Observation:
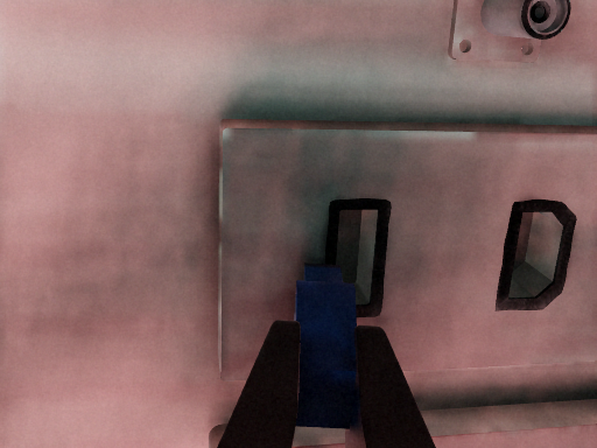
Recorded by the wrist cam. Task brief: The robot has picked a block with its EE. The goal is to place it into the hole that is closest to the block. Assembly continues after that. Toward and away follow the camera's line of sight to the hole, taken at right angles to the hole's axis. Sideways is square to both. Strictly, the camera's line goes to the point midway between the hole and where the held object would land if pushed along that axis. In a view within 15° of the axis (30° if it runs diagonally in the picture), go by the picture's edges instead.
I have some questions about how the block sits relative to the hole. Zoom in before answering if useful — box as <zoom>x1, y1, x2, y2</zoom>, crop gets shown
<zoom>130, 108, 470, 448</zoom>
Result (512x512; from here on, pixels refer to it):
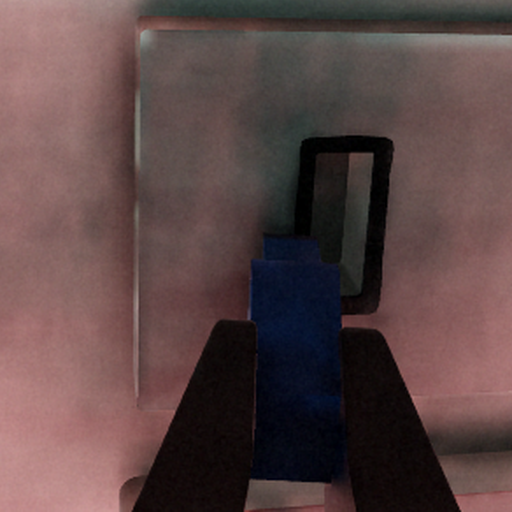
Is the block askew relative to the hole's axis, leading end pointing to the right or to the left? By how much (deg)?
9° right
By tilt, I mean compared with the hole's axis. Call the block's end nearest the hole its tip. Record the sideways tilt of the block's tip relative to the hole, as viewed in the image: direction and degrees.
Right, 9°
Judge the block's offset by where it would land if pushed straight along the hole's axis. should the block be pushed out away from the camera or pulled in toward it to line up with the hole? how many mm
pulled in toward the camera, 3 mm
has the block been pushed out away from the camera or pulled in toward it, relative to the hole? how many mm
pushed out away from the camera, 3 mm
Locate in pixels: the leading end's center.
(285, 304)
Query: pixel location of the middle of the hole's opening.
(340, 227)
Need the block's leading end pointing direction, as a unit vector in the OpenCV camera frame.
[0.00, -0.34, 0.94]
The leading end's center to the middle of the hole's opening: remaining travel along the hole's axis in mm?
5 mm
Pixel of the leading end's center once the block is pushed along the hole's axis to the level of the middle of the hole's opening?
(277, 287)
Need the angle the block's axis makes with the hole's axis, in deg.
10
